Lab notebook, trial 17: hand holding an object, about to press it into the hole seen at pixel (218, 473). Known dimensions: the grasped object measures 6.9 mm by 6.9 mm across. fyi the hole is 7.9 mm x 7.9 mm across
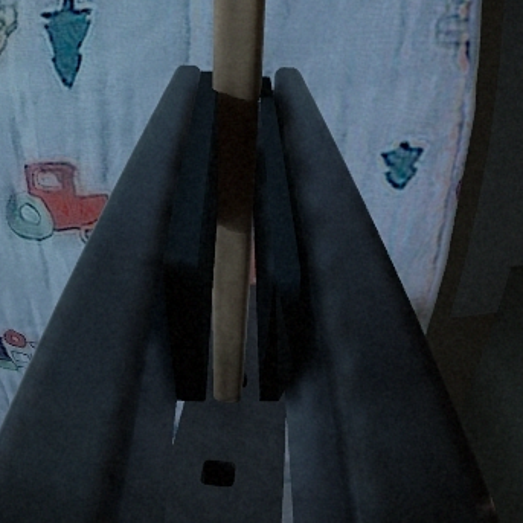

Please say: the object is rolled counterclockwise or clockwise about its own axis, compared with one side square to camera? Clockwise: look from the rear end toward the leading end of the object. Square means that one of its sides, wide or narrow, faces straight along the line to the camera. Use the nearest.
Clockwise
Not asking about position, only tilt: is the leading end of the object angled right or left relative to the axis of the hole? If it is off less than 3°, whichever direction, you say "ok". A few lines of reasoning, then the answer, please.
Leading end at (228, 394)
50 mm back along its center line: (232, 262)
If it were straight, that would be at (233, 227)
The difference has a component of 0.5 px left
At about 5.19 px/mm, that's 0.5 / 5.19 = 0.1 mm
Its rear end leans asin(0.1 / 50) = 0° that way
So: ok
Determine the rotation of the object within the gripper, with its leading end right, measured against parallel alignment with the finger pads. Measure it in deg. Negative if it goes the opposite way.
0
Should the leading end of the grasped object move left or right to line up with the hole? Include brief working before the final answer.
Leading end at (228, 394), hole at (218, 473)
Gap along the axis ≈ 9.7 mm
Pushed straight in, it lands at (227, 416)
Its miss has a component of 7.9 px right
Scale that way ≈ 3.99 px/mm
Offset = 7.9 / 3.99 = 2.0 mm
So: Left
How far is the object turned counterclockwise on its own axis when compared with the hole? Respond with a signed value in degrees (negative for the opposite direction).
-2
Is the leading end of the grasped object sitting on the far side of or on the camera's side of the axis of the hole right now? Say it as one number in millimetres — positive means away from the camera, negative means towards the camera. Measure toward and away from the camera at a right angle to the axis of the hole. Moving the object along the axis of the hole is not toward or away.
+19.1
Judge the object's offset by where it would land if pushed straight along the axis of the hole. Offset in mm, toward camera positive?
-19.1 mm
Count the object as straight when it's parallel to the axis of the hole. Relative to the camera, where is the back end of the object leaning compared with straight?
Toward the camera
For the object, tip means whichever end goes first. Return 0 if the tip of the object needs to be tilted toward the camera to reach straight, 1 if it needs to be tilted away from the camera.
0
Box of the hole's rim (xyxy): [199, 458, 236, 487]
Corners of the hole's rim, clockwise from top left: (204, 458), (236, 462), (233, 487), (199, 483)
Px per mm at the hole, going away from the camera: 3.2
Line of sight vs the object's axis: 29°
